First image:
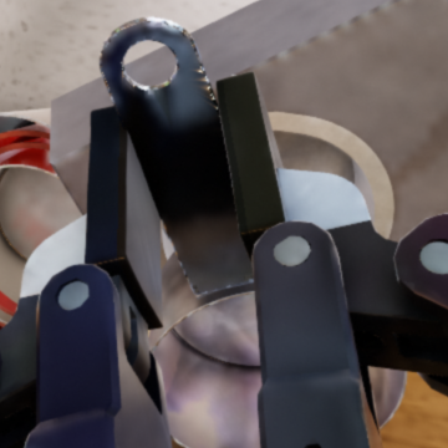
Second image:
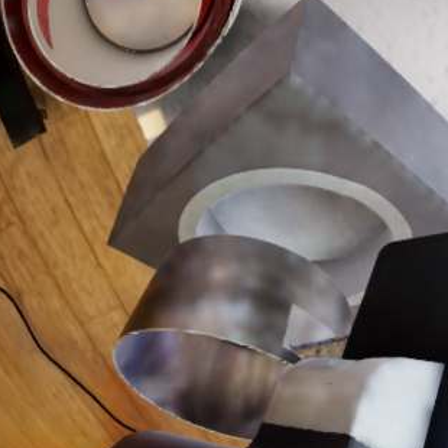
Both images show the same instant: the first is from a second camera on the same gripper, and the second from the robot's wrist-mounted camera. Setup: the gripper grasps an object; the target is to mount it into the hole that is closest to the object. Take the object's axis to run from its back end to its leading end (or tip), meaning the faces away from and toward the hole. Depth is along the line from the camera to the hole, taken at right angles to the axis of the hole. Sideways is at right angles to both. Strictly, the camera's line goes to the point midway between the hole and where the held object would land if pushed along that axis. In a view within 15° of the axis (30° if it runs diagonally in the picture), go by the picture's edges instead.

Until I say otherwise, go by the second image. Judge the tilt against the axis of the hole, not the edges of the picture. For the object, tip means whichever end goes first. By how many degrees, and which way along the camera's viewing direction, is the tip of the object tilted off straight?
3° away from the camera
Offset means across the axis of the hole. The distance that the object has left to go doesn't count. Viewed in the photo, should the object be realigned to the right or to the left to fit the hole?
Right
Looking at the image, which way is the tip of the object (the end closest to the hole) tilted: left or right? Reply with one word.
right
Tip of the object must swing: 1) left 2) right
1
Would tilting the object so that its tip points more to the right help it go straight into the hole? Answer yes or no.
no
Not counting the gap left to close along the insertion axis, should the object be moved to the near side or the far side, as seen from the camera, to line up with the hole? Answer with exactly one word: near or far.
far
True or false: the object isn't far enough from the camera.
True
